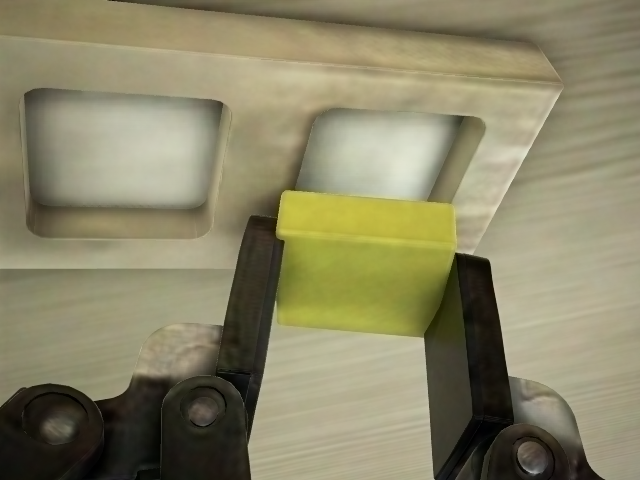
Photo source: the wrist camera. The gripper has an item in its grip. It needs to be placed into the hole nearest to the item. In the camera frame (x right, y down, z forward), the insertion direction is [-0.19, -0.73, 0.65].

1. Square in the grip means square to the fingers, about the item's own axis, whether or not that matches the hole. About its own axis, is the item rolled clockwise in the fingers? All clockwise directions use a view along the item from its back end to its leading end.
No
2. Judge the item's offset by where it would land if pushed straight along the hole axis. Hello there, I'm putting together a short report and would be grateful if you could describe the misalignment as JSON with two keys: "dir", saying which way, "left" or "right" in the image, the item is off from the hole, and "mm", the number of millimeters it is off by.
{"dir": "left", "mm": 8}
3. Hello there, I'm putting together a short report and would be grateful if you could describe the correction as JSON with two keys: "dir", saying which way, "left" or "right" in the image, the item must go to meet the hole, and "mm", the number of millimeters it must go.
{"dir": "right", "mm": 8}
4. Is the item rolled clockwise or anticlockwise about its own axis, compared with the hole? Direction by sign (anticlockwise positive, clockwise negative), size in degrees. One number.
11
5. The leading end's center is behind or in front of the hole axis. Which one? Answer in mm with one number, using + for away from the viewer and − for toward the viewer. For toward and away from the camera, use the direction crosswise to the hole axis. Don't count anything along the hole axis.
3
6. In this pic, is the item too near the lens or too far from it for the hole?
Too far
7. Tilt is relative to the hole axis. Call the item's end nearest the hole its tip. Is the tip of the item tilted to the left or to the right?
The tip is tilted to the right.
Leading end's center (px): [361, 246]
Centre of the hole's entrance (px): [381, 182]
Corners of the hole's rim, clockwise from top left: [318, 105], [492, 117], [431, 243], [280, 241]
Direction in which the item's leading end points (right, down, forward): [0.08, -0.76, 0.65]
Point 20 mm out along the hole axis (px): [407, 255]
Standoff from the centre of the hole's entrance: 12 mm
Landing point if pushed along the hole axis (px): [348, 203]
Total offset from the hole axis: 8 mm
